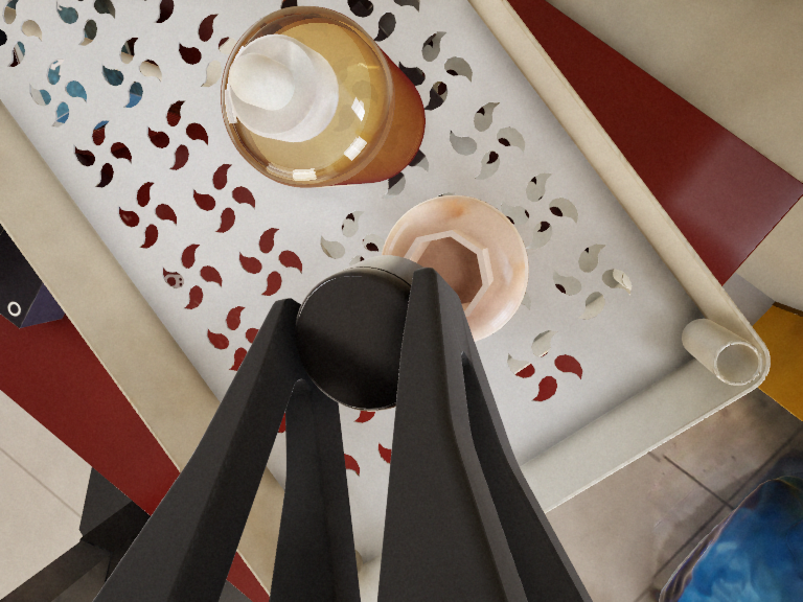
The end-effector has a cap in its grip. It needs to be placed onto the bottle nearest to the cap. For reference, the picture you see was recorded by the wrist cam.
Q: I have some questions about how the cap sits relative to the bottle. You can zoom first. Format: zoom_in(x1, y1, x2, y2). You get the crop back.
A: zoom_in(260, 170, 530, 440)
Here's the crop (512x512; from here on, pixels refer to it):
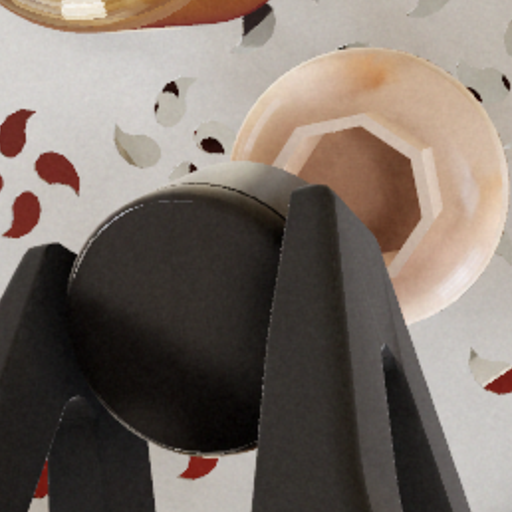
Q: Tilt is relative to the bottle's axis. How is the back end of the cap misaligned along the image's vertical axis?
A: Tilted down
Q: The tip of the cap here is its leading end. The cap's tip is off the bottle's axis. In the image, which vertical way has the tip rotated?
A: Up
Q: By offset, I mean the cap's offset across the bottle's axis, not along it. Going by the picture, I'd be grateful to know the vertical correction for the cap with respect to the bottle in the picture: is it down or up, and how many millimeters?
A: Up, 7 mm
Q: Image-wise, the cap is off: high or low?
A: Low
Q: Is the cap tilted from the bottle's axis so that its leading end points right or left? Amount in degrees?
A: right, 7°
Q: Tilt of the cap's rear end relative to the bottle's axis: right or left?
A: left
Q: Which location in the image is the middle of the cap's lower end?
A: (248, 280)
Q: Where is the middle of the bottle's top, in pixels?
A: (345, 202)
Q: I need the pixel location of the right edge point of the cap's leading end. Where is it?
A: (366, 289)
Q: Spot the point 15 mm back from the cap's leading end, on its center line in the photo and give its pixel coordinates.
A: (196, 322)
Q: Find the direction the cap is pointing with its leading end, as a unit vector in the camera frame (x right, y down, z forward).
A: [0.32, -0.24, 0.92]
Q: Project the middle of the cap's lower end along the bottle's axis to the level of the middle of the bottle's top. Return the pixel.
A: (280, 255)
